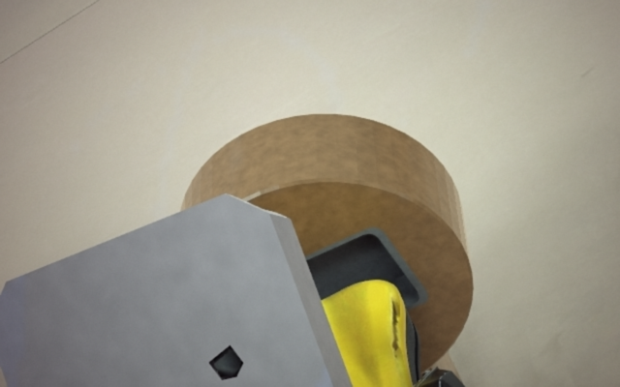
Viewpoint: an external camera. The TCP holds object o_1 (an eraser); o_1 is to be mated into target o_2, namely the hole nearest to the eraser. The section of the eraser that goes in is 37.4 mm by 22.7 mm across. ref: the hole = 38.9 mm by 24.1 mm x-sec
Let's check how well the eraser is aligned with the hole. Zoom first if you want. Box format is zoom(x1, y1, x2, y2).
zoom(160, 17, 530, 387)
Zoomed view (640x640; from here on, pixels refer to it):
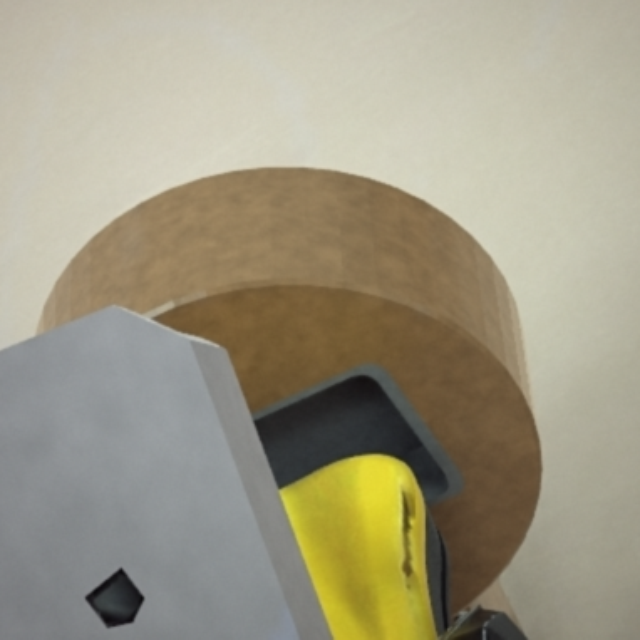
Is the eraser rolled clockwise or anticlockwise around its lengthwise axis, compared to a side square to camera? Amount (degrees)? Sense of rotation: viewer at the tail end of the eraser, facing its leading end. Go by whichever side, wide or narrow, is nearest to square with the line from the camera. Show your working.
Across its leading end, its midline runs from (175, 549) to (400, 479)
Square to the camera, that would run from (172, 543) to (402, 486)
So it's rolled about 7° anticlockwise
Answer: anticlockwise, 7 deg
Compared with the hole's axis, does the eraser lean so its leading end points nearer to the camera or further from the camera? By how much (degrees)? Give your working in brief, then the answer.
Leading end at (287, 514)
10 mm back along its center line: (303, 577)
If it were straight, that would be at (290, 565)
The difference has a component of 16.4 px further from the camera
At about 5.67 px/mm, that's 16.4 / 5.67 = 2.9 mm
Its tail end leans asin(2.9 / 10) = 17° that way, so its leading end points nearer to the camera
Answer: nearer, 17 deg
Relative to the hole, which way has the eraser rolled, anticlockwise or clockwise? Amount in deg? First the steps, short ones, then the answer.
Across its leading end, its midline runs from (175, 549) to (400, 479)
Matched to the hole, that would run from (184, 561) to (392, 467)
So it's rolled about 13° clockwise
Answer: clockwise, 13 deg
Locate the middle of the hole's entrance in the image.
(285, 485)
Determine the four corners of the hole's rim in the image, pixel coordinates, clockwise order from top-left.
(115, 482), (371, 368), (454, 488), (204, 597)
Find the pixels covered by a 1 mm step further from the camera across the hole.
5.6
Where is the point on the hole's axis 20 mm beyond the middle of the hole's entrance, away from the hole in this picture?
(291, 585)
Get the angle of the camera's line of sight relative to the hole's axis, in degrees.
41 deg
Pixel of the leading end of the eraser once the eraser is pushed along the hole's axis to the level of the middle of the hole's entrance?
(285, 485)
